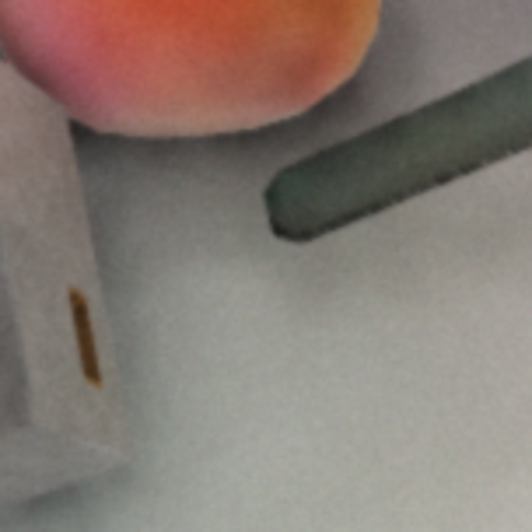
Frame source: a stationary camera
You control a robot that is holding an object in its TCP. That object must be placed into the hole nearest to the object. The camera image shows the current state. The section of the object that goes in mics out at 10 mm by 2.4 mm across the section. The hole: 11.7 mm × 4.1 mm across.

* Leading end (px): (270, 215)
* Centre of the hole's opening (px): (84, 336)
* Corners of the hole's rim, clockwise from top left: (68, 290), (84, 298), (101, 383), (84, 376)
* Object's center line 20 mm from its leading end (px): (429, 144)
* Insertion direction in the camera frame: [-0.84, 0.35, 0.41]
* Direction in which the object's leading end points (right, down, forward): [-0.84, 0.37, 0.39]
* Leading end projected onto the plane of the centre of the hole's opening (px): (73, 297)
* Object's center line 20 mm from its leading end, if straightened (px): (430, 149)
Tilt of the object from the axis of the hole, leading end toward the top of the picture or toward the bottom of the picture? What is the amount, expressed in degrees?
1° down
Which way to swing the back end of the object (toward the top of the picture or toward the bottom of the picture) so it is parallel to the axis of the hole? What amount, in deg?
1° down
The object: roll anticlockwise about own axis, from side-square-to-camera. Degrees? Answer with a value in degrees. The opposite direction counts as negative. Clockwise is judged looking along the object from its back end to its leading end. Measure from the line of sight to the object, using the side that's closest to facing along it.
-35
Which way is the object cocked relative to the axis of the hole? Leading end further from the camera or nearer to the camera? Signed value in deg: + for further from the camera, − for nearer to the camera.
-1
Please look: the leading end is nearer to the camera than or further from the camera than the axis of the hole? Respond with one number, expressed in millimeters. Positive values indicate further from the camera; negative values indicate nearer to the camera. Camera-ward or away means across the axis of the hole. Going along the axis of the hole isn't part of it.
+1.4
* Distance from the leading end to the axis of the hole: 5.3 mm
